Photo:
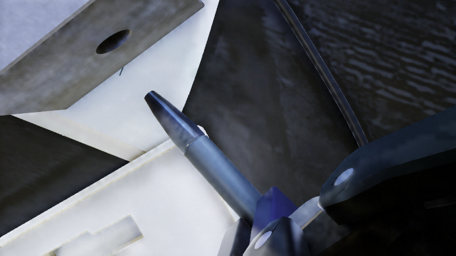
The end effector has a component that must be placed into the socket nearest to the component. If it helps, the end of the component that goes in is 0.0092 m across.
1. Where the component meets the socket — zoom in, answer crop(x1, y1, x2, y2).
crop(40, 0, 260, 220)
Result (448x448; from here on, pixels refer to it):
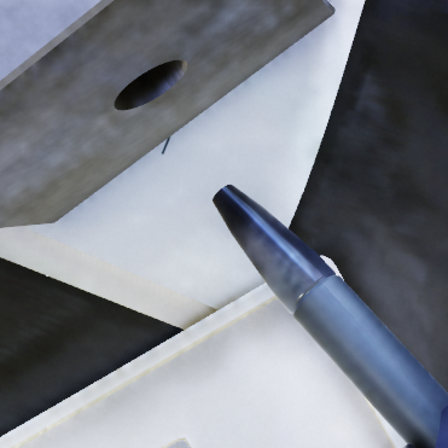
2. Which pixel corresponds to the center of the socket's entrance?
[151, 85]
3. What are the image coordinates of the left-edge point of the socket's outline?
[115, 108]
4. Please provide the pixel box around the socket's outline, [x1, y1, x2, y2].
[114, 60, 187, 110]
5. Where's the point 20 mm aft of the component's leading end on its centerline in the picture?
[308, 287]
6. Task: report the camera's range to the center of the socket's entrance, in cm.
13.1 cm
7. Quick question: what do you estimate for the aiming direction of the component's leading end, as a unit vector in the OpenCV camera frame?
[-0.67, -0.71, 0.19]
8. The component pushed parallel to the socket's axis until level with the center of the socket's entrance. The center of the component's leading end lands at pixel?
[153, 91]
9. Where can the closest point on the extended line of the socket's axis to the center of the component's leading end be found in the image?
[222, 190]
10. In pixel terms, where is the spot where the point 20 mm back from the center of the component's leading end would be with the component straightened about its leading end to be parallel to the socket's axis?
[296, 301]
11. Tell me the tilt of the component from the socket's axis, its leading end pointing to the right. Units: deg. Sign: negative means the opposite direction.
-8
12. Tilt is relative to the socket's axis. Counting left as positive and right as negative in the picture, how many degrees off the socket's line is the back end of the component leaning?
-8°
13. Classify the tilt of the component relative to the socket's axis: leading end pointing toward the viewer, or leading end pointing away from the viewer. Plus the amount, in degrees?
12 degrees away
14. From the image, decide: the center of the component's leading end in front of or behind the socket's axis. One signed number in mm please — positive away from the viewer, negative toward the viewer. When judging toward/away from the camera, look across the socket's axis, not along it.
3
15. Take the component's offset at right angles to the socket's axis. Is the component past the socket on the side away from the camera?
Yes
